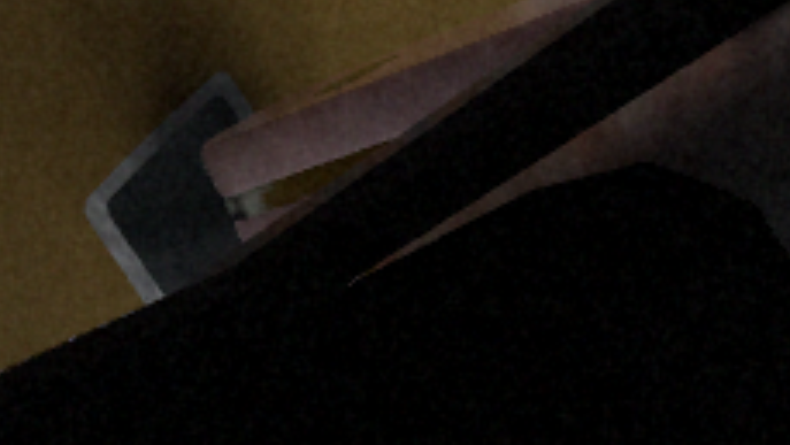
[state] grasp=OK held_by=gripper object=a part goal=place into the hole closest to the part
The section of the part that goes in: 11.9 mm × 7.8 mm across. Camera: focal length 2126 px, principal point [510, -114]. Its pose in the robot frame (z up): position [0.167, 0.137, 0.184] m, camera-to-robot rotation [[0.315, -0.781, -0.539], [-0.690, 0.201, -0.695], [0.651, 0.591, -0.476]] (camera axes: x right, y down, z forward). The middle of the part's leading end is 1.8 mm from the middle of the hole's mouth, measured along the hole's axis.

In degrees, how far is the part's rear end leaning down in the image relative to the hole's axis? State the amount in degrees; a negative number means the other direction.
+1
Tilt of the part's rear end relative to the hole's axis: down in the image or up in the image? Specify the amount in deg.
down, 1 deg
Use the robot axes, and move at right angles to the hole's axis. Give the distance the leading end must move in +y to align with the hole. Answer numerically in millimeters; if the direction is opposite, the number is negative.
+3.5
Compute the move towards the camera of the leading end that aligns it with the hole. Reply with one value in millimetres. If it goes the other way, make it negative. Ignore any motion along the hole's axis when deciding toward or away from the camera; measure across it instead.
+3.6
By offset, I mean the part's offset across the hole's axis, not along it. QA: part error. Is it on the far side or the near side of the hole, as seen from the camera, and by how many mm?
Far side, 3.6 mm
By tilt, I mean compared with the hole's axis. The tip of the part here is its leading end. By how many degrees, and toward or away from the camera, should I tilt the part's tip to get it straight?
8 degrees, toward the camera.
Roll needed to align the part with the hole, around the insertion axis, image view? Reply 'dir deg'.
ccw 12
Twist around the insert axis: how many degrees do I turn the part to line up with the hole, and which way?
12°, counterclockwise
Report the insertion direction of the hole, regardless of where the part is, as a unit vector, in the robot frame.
[-0.80, 0.19, -0.56]
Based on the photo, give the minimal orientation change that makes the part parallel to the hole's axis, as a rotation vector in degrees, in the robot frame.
[4, 0, -6]
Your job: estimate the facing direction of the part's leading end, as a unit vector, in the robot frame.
[-0.81, 0.06, -0.58]
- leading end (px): [265, 181]
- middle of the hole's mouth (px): [202, 203]
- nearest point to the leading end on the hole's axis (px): [223, 195]
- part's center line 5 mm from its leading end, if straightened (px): [325, 158]
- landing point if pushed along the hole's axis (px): [244, 189]
